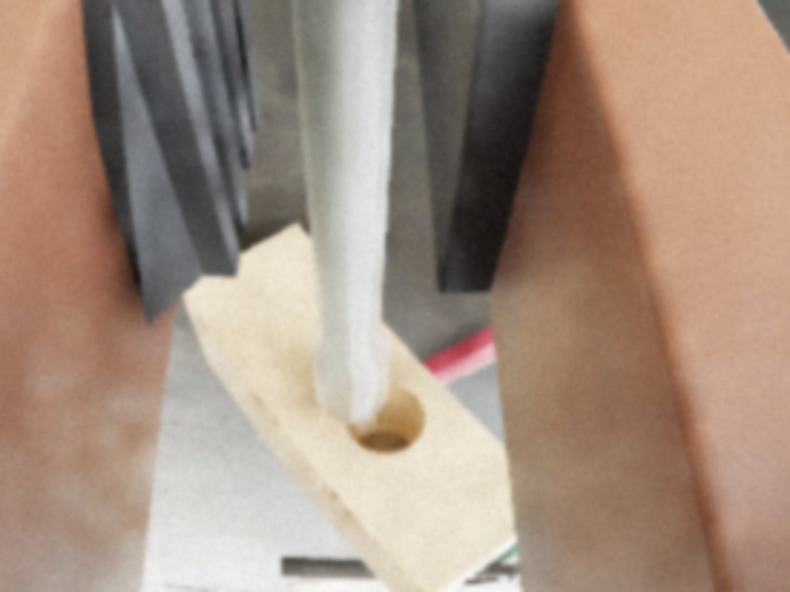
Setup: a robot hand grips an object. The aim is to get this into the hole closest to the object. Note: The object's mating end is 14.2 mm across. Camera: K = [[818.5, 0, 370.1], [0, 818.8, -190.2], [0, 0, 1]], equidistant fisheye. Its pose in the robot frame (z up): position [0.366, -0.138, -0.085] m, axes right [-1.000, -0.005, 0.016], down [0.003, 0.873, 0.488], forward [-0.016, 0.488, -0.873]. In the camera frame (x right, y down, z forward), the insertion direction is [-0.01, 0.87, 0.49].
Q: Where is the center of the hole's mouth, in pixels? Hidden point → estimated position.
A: (385, 418)

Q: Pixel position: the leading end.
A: (351, 392)

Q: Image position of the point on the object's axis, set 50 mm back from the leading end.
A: (349, 300)

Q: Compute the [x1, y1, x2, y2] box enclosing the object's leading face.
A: [316, 362, 385, 422]

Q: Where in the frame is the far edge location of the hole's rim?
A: (385, 383)

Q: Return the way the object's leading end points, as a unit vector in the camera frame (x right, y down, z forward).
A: [-0.01, 0.86, 0.52]

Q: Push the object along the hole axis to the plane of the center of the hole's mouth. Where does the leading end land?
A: (351, 399)

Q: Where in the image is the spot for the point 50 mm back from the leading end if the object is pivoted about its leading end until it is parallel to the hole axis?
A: (347, 291)

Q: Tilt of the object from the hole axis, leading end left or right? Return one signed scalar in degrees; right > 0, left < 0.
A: 0

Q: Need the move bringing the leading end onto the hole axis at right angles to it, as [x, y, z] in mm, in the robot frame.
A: [-7.1, 0.0, 4.7]

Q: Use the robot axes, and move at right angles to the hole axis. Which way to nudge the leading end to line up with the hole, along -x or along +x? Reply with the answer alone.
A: -x

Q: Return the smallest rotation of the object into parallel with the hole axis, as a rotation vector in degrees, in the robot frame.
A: [2, 0, 0]

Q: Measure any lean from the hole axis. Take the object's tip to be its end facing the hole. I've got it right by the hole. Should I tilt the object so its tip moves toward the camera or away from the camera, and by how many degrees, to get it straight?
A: Tip toward the camera, 2°

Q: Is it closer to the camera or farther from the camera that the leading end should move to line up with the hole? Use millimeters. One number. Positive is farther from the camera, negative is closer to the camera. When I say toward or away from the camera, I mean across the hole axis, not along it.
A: -4.5

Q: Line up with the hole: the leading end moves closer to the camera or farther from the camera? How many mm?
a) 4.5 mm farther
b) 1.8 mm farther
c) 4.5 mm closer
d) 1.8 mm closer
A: c
